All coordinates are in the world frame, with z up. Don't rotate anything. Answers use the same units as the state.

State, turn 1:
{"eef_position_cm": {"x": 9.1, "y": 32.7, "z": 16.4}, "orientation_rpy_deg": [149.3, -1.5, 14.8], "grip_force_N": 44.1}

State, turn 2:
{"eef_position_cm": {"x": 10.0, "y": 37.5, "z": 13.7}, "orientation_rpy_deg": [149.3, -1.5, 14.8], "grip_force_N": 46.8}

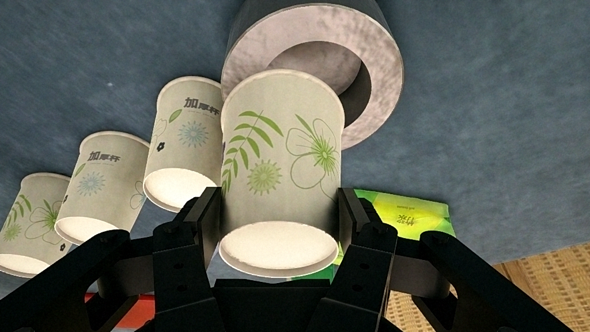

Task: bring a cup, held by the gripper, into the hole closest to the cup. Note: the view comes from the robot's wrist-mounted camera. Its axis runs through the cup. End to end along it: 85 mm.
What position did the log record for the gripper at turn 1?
{"x": 9.1, "y": 32.7, "z": 16.4}

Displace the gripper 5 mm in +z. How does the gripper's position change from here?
{"x": 0.0, "y": 0.0, "z": 0.5}
